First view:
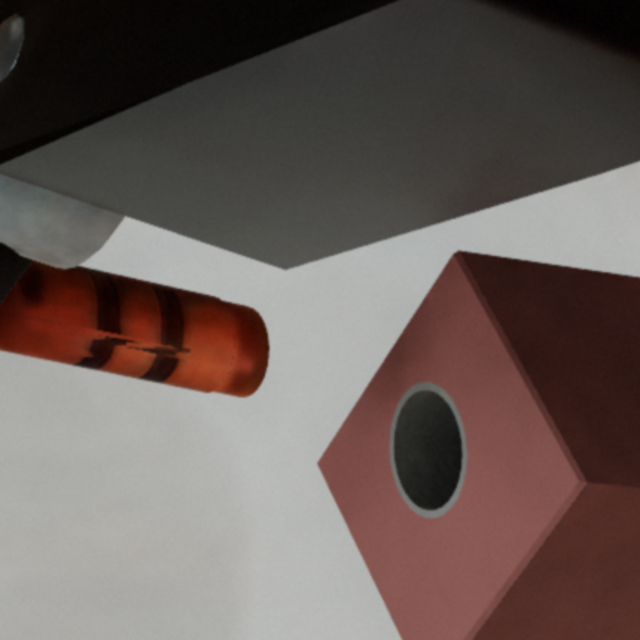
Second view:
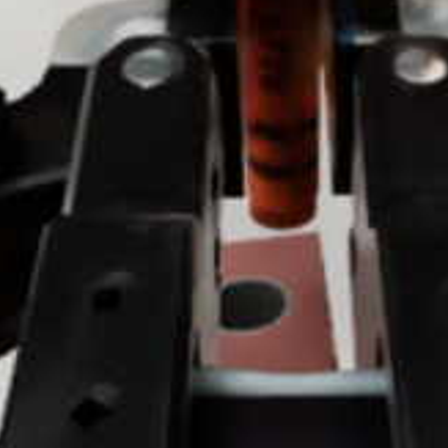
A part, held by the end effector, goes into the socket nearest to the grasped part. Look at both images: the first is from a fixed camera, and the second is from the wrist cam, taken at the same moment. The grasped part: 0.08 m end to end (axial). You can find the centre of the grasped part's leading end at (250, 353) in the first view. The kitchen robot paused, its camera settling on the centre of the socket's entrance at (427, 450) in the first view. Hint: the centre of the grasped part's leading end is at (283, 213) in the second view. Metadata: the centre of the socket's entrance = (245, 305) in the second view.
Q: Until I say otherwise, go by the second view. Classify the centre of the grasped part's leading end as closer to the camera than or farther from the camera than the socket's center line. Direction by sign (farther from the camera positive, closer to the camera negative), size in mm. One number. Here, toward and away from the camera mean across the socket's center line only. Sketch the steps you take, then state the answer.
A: The second view: leading end at (283, 213), socket at (245, 305)
The first view: leading end at (250, 353), socket at (427, 450)
Let g be the gap along the axis, d the offset away from the second view's camera, and s the offset to the right in the second view
s ≈ 7.7 mm
In the second view it looks 11.1 mm out along the axis: 0.72 g + 0.69 d - 0.02 s = 11.1
In the first view it looks -7.4 mm across the axis (down is positive): 0.79 d - 0.61 s = -7.4
Solving: g = 18.9 mm, d = -3.4 mm
Answer: -3.4
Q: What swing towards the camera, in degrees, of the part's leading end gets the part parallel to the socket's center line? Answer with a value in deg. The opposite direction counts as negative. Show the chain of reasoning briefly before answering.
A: If it were straight, the part would be seen about 50° from end-on
It's seen about 50° from end-on
Its tail end leans 50 - 50 = 0°
Answer: 0
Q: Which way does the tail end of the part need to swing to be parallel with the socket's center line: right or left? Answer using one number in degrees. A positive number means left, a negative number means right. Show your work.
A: Leading end at (283, 213)
30 mm back along its center line: (282, 33)
If it were straight, that would be at (255, 35)
The difference has a component of 27.1 px right
At about 7.65 px/mm, that's 27.1 / 7.65 = 3.5 mm
Its tail end leans asin(3.5 / 30) = 7° that way, so its leading end points left
Answer: 7
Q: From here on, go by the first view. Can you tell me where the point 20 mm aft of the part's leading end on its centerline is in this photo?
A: (58, 311)
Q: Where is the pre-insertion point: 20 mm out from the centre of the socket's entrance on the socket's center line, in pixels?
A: (254, 432)
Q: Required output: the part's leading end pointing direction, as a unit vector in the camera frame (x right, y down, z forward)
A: [0.86, 0.15, 0.48]
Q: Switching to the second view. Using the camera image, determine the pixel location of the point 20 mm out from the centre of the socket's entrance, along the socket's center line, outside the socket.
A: (226, 201)
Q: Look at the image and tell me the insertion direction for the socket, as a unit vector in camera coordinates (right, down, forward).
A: [0.14, 0.89, 0.44]
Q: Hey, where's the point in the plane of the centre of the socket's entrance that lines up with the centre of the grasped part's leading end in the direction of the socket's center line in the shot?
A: (298, 312)
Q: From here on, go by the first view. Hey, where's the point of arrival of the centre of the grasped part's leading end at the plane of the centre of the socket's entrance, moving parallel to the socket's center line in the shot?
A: (411, 372)
